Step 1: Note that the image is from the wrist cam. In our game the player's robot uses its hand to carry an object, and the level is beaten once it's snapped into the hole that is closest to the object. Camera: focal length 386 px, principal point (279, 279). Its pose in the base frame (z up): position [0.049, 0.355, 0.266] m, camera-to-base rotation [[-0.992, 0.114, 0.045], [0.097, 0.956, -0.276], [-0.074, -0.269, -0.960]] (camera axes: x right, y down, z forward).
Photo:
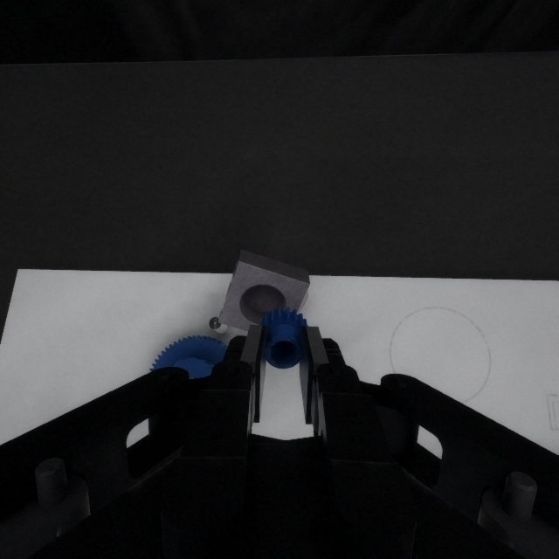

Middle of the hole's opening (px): (262, 305)
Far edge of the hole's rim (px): (262, 324)
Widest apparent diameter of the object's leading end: 50 px
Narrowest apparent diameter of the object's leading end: 44 px
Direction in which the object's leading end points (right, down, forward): [0.01, -0.35, 0.94]
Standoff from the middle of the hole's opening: 21.7 mm
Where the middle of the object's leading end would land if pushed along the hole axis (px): (283, 304)
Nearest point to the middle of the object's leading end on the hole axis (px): (261, 329)
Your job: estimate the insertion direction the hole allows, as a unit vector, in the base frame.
[-0.01, -0.67, -0.74]
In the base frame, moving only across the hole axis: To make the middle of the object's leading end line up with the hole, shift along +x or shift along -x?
+x
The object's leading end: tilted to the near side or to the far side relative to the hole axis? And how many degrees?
Far side, 6°
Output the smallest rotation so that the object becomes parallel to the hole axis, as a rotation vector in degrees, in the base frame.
[-6, 0, 0]
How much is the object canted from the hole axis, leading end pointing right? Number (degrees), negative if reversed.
+1
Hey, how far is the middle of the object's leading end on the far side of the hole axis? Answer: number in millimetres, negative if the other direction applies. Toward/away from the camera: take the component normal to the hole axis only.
-0.6
